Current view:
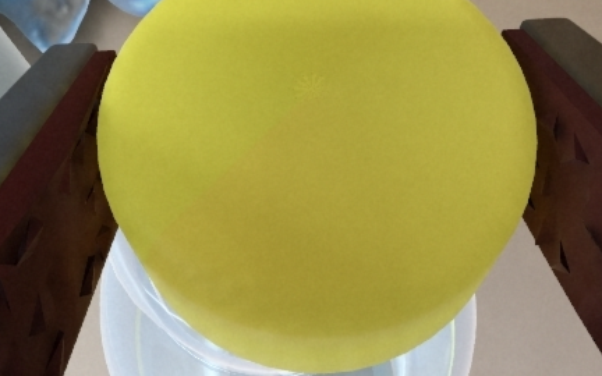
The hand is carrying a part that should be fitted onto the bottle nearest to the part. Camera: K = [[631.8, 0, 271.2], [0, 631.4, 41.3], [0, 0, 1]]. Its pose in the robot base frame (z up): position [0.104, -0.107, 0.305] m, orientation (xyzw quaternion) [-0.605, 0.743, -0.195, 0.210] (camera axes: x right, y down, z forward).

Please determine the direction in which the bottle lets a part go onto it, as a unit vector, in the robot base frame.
[0.00, 0.00, -1.00]
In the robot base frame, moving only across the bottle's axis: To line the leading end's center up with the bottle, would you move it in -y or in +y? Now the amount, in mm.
6 mm +y
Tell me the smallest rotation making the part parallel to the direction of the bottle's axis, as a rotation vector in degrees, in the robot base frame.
[-2, -3, 0]
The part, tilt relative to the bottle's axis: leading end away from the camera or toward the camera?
toward
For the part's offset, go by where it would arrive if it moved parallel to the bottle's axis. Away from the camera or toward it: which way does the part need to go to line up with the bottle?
away
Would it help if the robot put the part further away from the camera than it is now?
Yes
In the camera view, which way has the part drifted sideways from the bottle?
To the right
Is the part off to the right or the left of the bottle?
It's off to the right.
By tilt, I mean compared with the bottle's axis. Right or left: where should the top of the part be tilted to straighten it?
left
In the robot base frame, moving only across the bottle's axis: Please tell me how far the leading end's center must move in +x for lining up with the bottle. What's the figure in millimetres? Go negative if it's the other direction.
1
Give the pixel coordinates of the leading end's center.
(311, 171)
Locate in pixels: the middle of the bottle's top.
(257, 179)
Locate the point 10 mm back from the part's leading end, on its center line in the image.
(312, 128)
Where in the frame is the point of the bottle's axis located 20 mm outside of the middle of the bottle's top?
(236, 98)
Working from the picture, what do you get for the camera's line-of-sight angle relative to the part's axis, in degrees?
24
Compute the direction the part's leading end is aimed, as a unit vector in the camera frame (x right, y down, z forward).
[0.05, 0.59, 0.81]
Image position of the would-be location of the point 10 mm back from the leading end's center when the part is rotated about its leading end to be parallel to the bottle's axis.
(309, 133)
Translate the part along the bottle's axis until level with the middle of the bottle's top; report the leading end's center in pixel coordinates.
(312, 180)
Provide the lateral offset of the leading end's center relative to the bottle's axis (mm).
6
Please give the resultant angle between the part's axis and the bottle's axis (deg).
3
